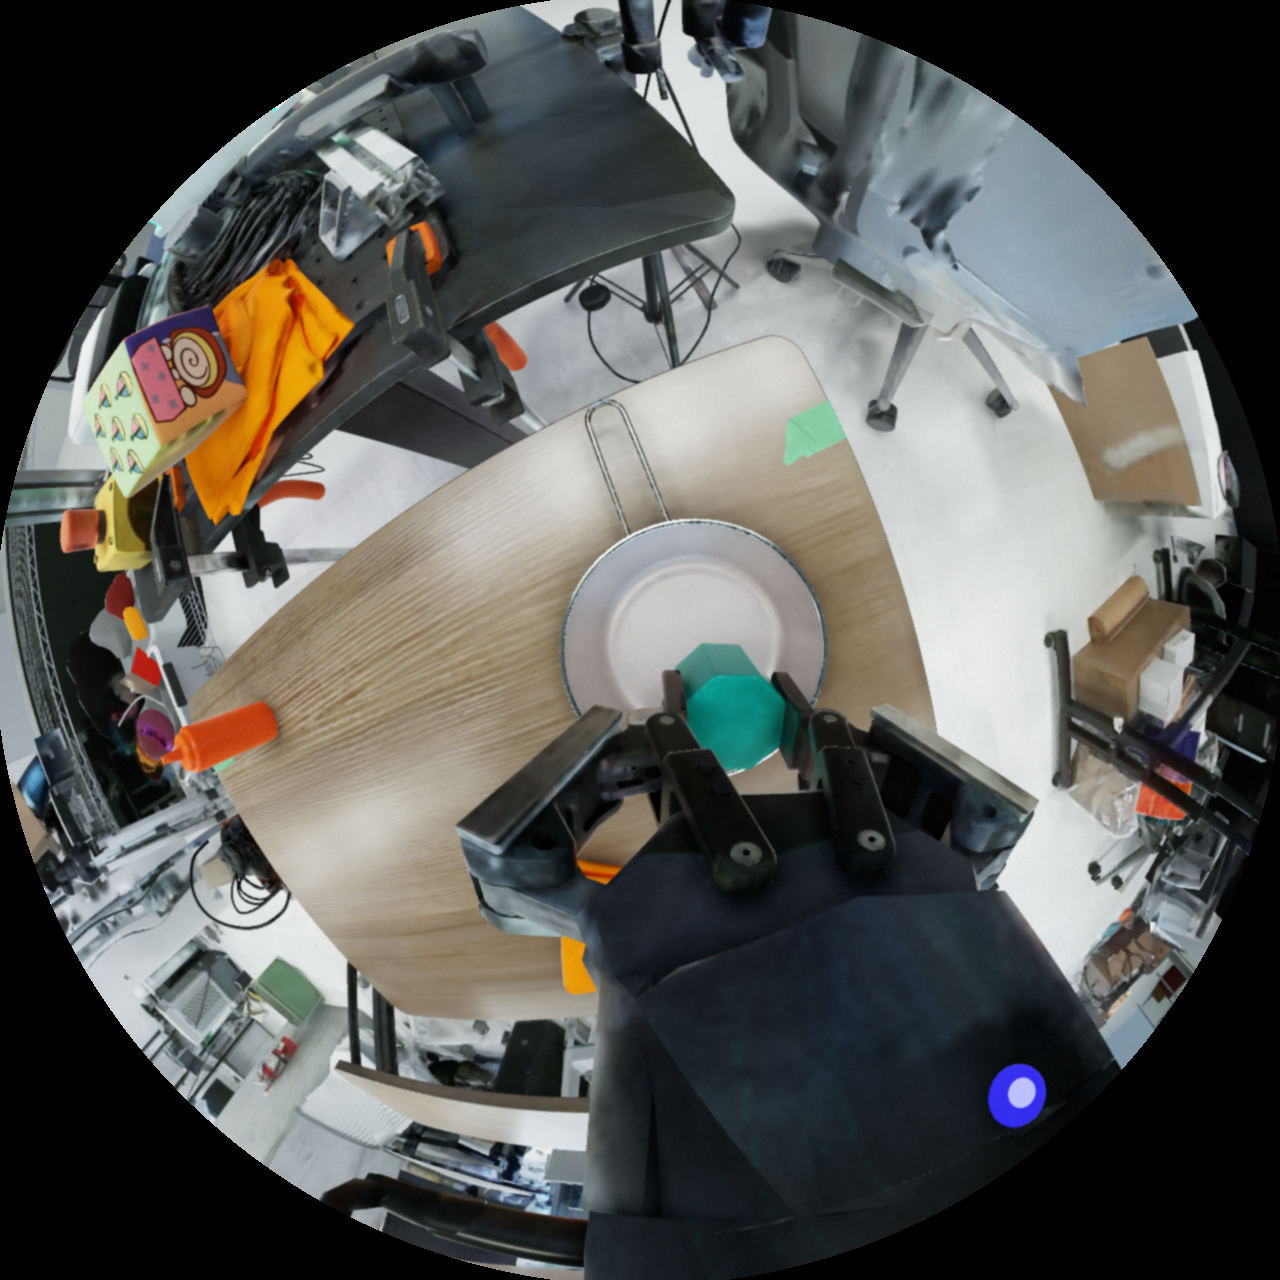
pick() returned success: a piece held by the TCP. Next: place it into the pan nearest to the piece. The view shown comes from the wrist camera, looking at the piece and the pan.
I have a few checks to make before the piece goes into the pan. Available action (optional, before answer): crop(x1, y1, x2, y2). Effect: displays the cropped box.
crop(510, 520, 950, 960)
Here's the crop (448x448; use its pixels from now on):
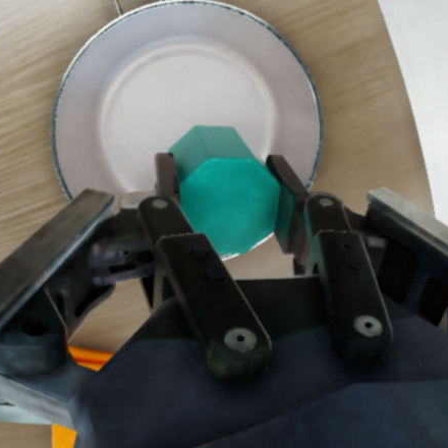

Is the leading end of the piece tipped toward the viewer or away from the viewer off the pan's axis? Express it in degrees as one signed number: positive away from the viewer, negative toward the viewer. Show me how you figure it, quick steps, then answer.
If it were straight, the piece would be seen about 18° from end-on
It's seen about 23° from end-on
Its back end leans 23 - 18 = 5° away from the viewer, so its leading end points toward the viewer
Final answer: -5

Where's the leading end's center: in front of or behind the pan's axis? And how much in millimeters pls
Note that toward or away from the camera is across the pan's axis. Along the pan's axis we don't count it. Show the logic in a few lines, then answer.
Leading end at [211, 166], pan at [189, 142]
Gap along the axis ≈ 28.9 mm
Pushed straight in, it lands at [205, 149]
Its miss has a component of 11.2 px away from the viewer
Scale that way ≈ 1.99 px/mm
Offset = 11.2 / 1.99 = 5.6 mm
Final answer: Behind, 5.6 mm

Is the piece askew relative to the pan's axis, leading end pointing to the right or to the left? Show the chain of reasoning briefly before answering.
Leading end at [211, 166]
30 mm back along its center line: [223, 195]
If it were straight, that would be at [218, 191]
The difference has a component of 3.1 px to the right
At about 2.75 px/mm, that's 3.1 / 2.75 = 1.1 mm
Its back end leans asin(1.1 / 30) = 2° that way, so its leading end points to the left
Final answer: Left
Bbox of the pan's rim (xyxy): [57, 5, 318, 261]
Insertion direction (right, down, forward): [0.07, -0.20, 0.98]
